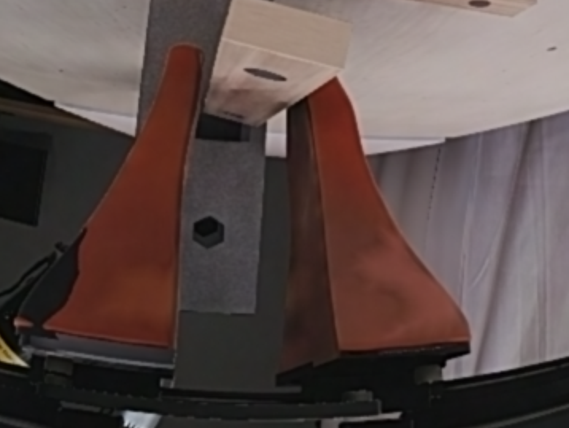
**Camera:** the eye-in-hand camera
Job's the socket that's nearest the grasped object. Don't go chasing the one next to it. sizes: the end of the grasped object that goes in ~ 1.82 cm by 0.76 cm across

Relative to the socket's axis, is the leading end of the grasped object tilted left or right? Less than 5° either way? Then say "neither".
neither
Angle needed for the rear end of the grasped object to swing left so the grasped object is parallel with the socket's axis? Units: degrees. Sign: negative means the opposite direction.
-1
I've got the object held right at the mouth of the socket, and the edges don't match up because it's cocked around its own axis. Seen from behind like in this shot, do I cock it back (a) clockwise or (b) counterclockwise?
b
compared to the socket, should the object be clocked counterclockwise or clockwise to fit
counterclockwise
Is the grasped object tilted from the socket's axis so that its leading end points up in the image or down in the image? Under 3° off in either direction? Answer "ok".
ok
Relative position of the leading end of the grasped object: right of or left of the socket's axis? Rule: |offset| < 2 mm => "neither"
right
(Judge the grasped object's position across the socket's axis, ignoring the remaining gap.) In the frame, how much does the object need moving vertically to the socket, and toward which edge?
5 mm, toward the bottom edge
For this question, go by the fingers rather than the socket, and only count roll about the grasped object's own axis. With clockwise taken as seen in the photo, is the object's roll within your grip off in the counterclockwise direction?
No
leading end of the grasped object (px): x=233, y=108
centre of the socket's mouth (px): x=216, y=123
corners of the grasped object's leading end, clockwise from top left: x=208, y=90, x=263, y=105, x=257, y=127, x=202, y=112
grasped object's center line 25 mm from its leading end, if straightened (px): x=240, y=100
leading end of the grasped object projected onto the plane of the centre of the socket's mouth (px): x=232, y=109
